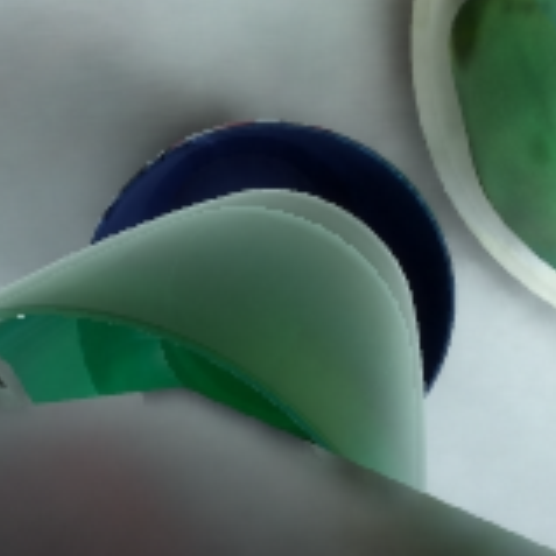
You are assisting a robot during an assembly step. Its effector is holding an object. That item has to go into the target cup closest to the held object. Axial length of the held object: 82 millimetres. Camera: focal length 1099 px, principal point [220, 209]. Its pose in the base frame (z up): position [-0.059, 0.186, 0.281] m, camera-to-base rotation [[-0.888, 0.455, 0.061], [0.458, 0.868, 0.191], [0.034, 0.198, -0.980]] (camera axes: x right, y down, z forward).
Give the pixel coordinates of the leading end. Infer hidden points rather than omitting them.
[282, 312]

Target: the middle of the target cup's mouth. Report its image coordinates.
[267, 310]

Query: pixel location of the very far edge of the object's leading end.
[319, 428]

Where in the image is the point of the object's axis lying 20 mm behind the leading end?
[252, 362]

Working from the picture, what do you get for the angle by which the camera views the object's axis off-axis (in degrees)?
31

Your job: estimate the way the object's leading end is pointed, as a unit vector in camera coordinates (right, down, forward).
[0.31, -0.36, 0.88]

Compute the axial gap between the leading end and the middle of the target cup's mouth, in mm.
16.6

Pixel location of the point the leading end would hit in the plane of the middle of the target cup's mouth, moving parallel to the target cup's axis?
[275, 288]

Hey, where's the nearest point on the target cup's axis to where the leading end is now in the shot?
[274, 335]

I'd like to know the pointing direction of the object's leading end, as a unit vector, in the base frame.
[-0.38, 0.00, -0.92]

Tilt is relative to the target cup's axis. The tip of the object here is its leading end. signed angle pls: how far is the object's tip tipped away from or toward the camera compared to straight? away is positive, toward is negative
-5°

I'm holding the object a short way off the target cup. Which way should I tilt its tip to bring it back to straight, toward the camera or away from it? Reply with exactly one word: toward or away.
away

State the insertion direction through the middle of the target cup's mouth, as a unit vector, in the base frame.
[0.00, 0.00, -1.00]

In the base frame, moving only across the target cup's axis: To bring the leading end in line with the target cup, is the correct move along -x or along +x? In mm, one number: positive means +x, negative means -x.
3.4

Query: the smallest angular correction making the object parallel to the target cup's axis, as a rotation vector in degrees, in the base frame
[0, -23, 0]

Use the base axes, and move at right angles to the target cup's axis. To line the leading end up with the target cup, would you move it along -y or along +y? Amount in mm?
3.4 mm +y

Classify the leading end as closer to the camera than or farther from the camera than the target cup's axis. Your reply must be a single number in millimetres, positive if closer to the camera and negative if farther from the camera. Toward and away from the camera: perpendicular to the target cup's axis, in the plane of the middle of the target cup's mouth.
4.0
